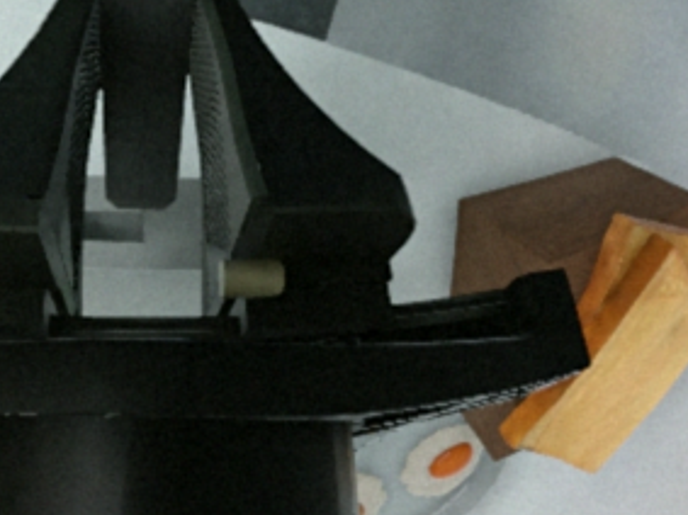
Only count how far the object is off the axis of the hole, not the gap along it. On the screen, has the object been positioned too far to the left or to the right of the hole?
It has been positioned too far to the right.

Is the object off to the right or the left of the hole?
It's off to the right.

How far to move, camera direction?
2.1 mm away from the camera.

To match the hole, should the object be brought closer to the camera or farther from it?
Farther

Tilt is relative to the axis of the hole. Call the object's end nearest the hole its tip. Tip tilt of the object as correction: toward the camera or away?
As correction, the tip should be tilted 4° away from the camera.

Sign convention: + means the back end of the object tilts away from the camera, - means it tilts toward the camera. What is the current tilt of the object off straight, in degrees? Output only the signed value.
+4
